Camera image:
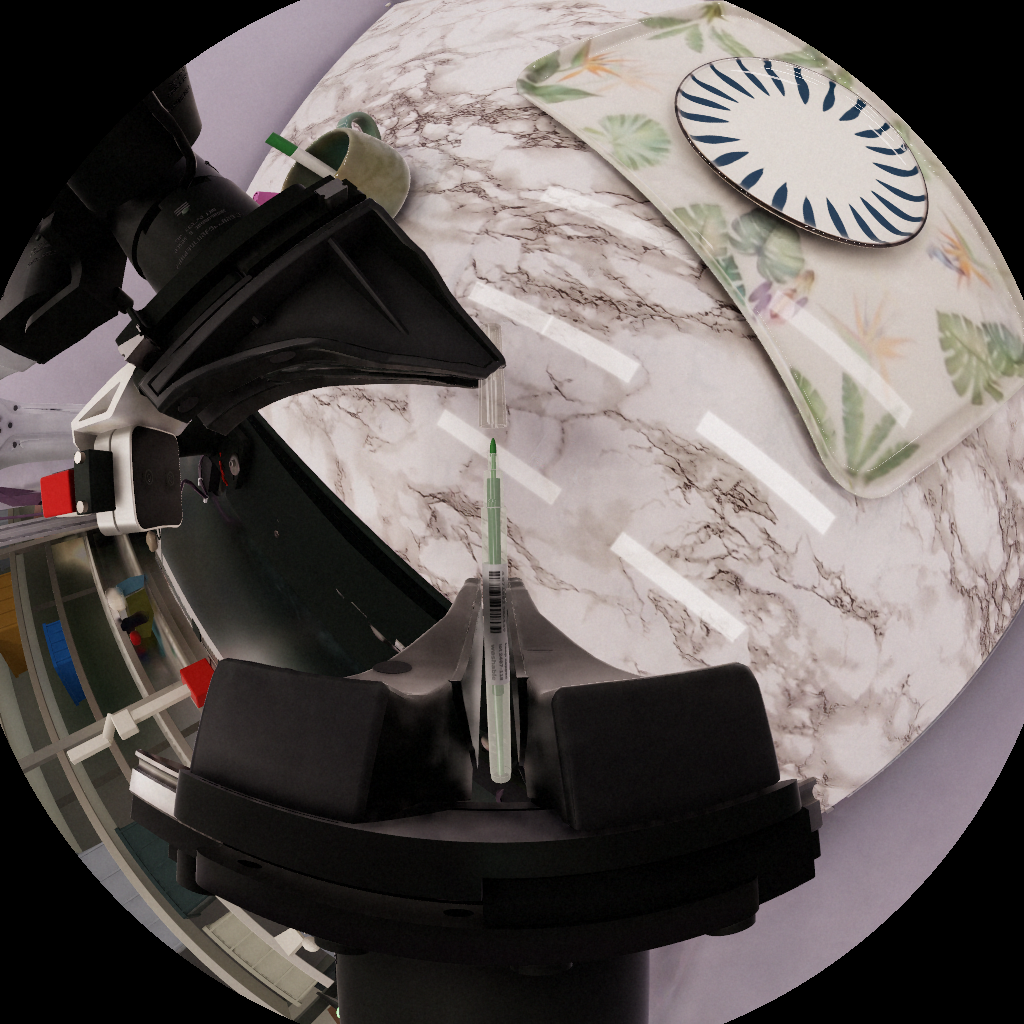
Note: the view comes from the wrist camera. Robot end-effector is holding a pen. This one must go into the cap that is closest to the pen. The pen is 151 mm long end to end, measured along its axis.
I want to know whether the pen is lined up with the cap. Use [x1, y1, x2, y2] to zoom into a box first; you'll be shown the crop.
[440, 400, 540, 500]
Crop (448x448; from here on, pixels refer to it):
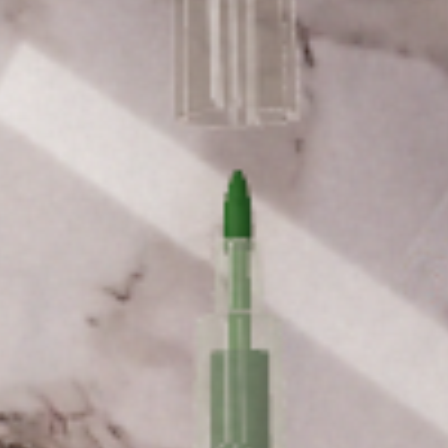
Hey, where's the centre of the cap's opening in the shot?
(236, 117)
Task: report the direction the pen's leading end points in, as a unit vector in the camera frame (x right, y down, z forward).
[-0.02, -1.00, 0.00]
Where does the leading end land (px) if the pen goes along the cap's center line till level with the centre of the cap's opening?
(236, 128)
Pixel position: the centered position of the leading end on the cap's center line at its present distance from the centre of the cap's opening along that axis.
(238, 160)
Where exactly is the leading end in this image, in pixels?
(237, 169)
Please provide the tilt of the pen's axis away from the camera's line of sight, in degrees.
79°
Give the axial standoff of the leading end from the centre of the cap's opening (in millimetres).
3.6 mm
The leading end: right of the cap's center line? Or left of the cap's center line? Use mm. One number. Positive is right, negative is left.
-0.1
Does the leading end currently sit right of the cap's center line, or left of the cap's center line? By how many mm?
Left, 0.1 mm
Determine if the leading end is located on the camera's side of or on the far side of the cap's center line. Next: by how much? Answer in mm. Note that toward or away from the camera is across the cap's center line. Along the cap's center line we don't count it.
Unclear from this view: probably between 1.0 mm to the far side and 11.0 mm to the far side. I'd look again from closer, or from another side.
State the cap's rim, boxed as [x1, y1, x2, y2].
[186, 108, 287, 126]
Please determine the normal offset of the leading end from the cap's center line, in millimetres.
5.6 mm
